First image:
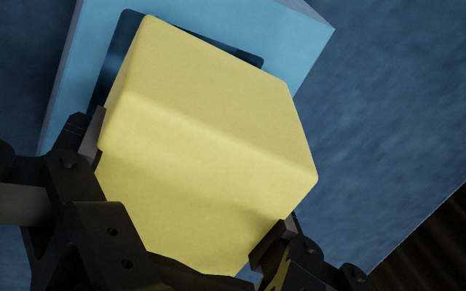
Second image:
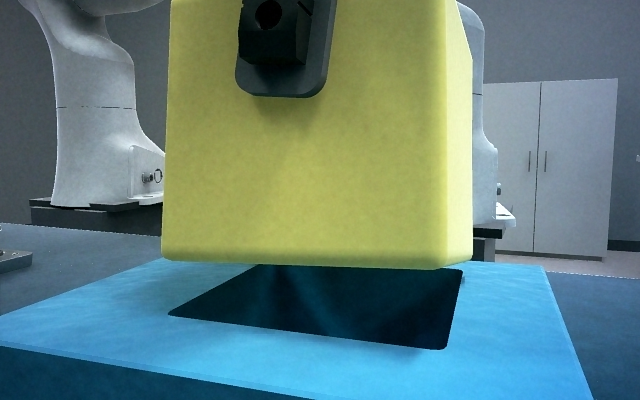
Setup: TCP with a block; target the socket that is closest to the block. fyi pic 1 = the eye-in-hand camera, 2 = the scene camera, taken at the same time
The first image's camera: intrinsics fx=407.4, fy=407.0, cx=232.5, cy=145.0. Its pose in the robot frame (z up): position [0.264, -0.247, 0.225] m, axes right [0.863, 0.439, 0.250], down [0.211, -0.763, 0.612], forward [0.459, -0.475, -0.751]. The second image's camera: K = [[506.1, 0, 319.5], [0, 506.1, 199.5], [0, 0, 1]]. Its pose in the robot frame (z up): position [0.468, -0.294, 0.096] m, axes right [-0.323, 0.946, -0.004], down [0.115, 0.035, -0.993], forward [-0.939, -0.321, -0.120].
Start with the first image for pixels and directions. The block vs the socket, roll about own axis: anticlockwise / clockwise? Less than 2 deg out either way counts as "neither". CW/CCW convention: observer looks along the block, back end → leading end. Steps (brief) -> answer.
Across its leading end, its midline runs from (116, 78) to (249, 136)
Matched to the socket, that would run from (115, 81) to (250, 133)
So it's rolled about 3° clockwise
=> Clockwise

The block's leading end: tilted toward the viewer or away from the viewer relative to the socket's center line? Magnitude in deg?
Away, 5 deg

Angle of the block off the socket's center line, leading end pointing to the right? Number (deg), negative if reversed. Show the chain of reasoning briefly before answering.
Leading end at (186, 108)
50 mm back along its center line: (181, 176)
If it were straight, that would be at (207, 178)
The difference has a component of 25.0 px to the left
At about 2.6 px/mm, that's 25.0 / 2.6 = 9.6 mm
Its back end leans asin(9.6 / 50) = 11° that way, so its leading end points to the right
=> 11

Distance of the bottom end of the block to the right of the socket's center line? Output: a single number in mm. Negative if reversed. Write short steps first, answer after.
Leading end at (186, 108), socket at (171, 98)
Gap along the axis ≈ 9.9 mm
Pushed straight in, it lands at (183, 98)
Its miss has a component of 11.4 px to the right
Scale that way ≈ 2.02 px/mm
Offset = 11.4 / 2.02 = 5.6 mm
=> 5.6

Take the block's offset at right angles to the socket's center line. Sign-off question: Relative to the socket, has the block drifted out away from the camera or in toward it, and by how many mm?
Out away from the camera, 1.6 mm

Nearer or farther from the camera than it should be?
farther
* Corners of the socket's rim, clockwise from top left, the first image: (122, 5), (266, 59), (207, 165), (77, 138)
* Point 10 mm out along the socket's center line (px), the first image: (174, 109)
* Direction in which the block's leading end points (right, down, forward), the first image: [-0.05, -0.59, 0.81]
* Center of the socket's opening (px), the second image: (335, 288)
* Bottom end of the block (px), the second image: (336, 261)
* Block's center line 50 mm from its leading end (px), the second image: (339, 92)
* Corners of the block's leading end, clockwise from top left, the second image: (158, 261), (280, 256), (473, 262), (443, 270)
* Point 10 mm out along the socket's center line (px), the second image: (335, 256)
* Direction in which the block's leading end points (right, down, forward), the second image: [-0.02, 1.00, -0.09]
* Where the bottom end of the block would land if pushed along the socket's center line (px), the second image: (336, 294)

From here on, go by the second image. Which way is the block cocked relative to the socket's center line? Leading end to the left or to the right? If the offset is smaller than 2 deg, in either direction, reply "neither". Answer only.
neither

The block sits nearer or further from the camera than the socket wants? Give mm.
Nearer, 5.9 mm.

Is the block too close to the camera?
Yes.
